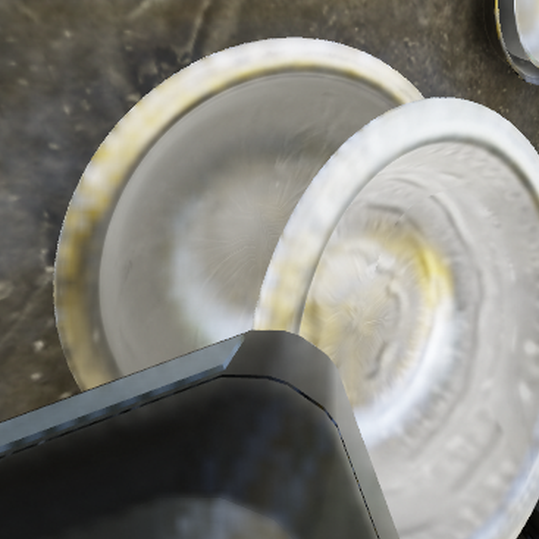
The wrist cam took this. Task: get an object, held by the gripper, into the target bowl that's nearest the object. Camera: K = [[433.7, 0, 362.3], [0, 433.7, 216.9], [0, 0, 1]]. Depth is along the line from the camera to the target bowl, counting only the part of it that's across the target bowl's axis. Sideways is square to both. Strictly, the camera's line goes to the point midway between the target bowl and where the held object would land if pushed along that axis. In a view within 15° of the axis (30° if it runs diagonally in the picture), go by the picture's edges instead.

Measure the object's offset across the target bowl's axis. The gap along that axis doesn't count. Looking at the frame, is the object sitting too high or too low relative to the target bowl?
Too low

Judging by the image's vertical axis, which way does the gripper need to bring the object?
Up

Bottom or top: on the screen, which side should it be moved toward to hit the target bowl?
top

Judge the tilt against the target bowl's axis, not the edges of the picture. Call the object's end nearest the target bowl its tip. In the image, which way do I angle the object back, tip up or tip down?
Tip up

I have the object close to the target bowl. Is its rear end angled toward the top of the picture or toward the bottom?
Top

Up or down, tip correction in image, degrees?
Up 14°

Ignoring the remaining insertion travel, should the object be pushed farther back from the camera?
No.

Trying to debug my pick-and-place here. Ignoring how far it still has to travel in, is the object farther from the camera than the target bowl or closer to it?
Farther

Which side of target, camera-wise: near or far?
Far.
